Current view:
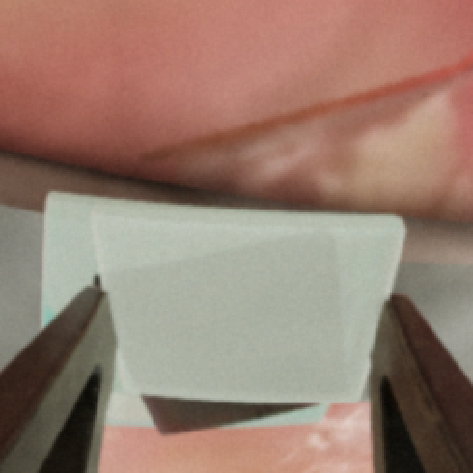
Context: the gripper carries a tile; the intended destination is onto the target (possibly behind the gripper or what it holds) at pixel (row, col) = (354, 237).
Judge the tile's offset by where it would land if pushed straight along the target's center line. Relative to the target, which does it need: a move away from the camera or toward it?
away
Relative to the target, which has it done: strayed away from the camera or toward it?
toward
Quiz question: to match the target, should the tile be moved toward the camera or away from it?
Away from it
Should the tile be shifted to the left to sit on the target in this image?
Yes
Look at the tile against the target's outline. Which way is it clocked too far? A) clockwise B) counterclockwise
A
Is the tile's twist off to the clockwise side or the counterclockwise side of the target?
clockwise
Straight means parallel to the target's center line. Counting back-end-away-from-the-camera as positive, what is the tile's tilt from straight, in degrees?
3 degrees
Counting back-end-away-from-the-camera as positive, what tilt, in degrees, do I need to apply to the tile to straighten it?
-3 degrees
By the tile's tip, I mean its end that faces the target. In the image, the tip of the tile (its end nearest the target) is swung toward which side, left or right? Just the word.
right
